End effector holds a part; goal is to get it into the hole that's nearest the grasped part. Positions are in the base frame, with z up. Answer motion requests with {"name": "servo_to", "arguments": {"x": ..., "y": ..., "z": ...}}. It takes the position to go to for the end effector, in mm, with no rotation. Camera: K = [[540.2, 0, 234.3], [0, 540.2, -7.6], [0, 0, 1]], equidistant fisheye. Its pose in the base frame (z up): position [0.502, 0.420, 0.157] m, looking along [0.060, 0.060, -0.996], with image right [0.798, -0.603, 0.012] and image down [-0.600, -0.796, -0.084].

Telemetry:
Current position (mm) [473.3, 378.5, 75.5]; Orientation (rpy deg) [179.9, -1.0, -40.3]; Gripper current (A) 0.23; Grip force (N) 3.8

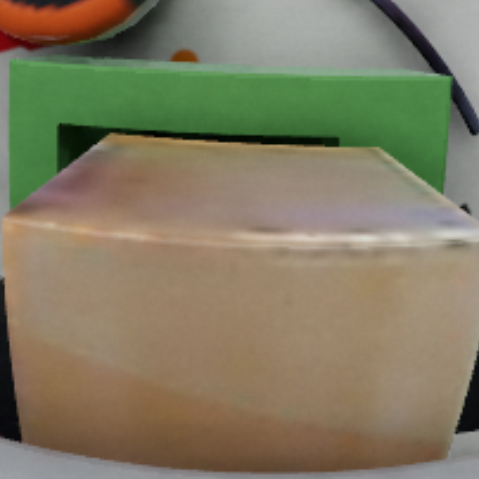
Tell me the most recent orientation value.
[179.9, -1.0, -40.3]
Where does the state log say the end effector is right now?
[473.3, 378.5, 75.5]
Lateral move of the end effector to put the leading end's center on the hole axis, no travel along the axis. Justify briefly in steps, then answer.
Now at [473.3, 378.5, 75.5]
Move by [-8.3, 5.7, 0.0]
x: 473.3 - 8.3 = 465.0
y: 378.5 + 5.7 = 384.2
z: 75.5 + 0.0 = 75.5
Answer: {"name": "servo_to", "arguments": {"x": 465.0, "y": 384.2, "z": 75.5}}
